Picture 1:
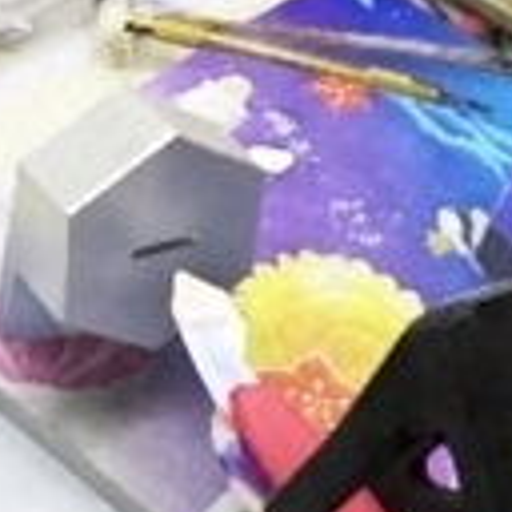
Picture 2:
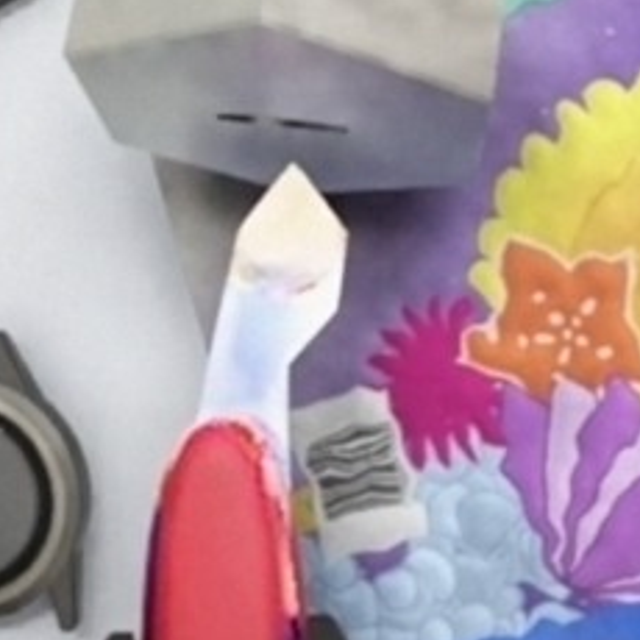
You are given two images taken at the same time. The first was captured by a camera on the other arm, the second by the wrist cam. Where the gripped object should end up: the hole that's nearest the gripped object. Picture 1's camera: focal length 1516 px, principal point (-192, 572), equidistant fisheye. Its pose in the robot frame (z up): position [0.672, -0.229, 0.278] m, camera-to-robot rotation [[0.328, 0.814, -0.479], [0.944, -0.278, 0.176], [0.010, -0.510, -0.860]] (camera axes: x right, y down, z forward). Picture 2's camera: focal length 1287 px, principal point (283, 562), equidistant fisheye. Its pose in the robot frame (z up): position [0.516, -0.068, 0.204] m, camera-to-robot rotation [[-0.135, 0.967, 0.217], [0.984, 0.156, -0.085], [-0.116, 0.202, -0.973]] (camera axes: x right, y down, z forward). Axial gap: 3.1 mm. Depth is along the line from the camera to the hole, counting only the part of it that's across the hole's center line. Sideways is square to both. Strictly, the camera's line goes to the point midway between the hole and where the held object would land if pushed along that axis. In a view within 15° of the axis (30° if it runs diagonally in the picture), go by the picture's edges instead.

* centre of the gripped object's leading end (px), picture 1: (177, 273)
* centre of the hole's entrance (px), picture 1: (165, 246)
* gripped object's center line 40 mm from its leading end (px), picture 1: (278, 424)
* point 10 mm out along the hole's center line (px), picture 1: (189, 272)
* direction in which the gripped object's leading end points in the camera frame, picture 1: [-0.39, -0.82, 0.43]
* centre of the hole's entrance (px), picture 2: (281, 122)
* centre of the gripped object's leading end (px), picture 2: (294, 163)
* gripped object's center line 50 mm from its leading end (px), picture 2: (268, 567)
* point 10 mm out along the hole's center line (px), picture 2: (268, 202)
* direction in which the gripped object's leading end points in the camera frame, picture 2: [0.07, -0.96, -0.26]
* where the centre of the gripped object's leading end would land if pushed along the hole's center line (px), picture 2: (298, 139)
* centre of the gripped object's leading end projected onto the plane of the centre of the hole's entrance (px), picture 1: (170, 264)
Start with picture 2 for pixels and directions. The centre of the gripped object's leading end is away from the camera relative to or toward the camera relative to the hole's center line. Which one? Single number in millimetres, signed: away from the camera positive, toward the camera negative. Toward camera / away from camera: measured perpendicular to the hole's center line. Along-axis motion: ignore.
4.8
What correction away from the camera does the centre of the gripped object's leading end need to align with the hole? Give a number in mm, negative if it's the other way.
-4.8
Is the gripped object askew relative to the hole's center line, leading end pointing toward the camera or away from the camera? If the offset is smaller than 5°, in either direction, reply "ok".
toward
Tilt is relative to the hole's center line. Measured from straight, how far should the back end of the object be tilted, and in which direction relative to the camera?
16°, toward the camera
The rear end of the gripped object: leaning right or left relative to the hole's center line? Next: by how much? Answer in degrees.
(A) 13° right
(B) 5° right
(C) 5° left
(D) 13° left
B
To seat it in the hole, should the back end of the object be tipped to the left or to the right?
left
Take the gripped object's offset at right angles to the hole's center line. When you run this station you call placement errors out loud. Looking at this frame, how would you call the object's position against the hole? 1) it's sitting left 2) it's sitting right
2
